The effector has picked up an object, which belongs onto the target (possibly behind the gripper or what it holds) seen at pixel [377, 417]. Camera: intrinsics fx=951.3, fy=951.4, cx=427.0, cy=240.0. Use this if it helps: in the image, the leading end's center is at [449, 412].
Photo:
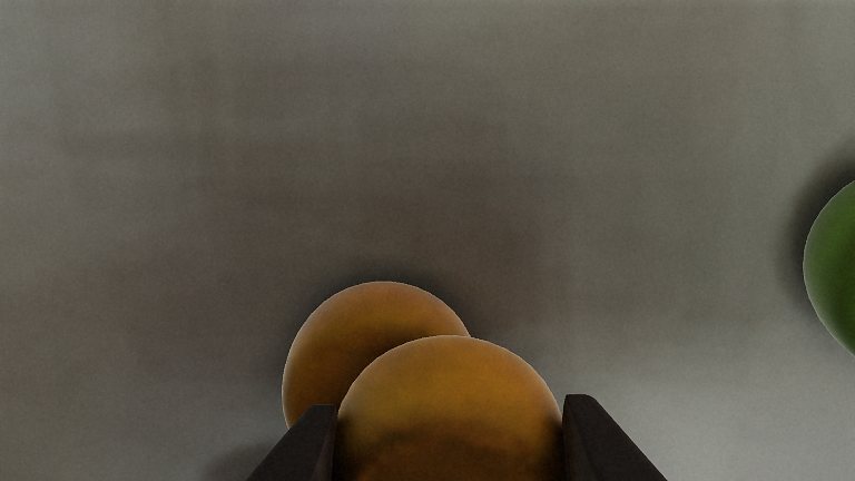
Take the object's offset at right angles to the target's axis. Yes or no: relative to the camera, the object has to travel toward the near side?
No
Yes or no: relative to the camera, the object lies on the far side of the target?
No
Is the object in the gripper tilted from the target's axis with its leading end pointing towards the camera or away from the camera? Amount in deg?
towards, 8°
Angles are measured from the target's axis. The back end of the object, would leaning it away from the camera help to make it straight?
No
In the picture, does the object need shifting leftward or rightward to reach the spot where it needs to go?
It needs shifting leftward.
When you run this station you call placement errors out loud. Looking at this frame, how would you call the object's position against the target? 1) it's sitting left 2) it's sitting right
2
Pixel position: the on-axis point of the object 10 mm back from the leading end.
[449, 466]
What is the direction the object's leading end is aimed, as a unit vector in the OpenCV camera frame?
[0.02, -0.48, 0.88]
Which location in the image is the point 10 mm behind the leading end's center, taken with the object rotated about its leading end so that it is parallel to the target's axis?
[448, 456]
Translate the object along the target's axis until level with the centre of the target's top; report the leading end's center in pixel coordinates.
[450, 383]
